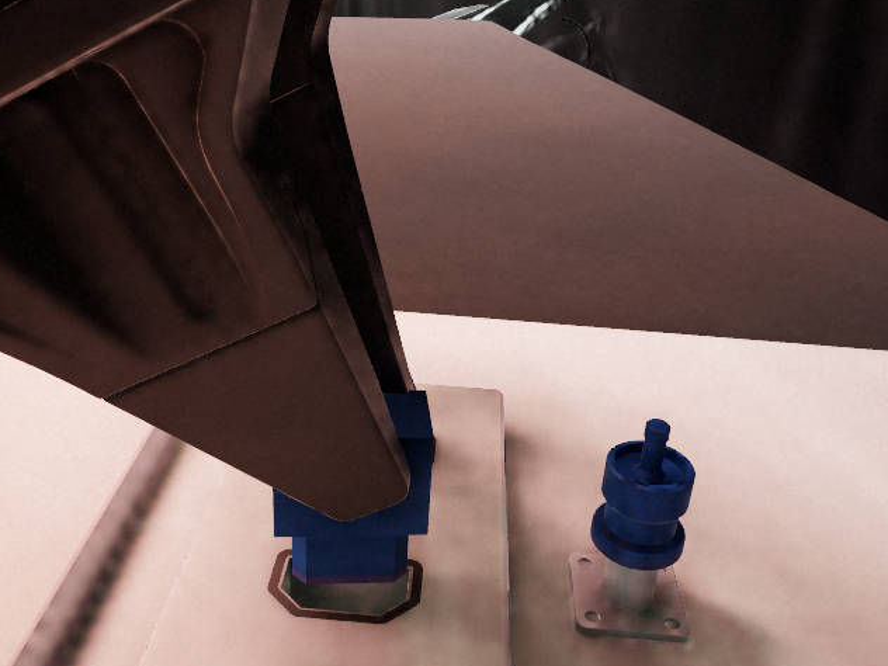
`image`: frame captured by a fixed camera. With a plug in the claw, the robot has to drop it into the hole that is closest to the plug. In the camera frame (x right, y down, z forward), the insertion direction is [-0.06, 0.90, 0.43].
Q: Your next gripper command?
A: It's lined up and straight, so slide it straight in.

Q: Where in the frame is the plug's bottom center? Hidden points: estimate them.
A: (349, 564)

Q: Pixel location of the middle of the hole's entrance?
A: (345, 585)

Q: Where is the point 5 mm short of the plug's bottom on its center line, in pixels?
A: (350, 537)

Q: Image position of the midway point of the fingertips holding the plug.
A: (378, 469)

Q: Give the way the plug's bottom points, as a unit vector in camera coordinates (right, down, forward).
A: [-0.05, 0.90, 0.43]

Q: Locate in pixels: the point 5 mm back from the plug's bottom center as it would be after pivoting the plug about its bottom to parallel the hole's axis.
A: (350, 537)

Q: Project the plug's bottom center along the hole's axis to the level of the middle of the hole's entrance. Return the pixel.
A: (349, 583)
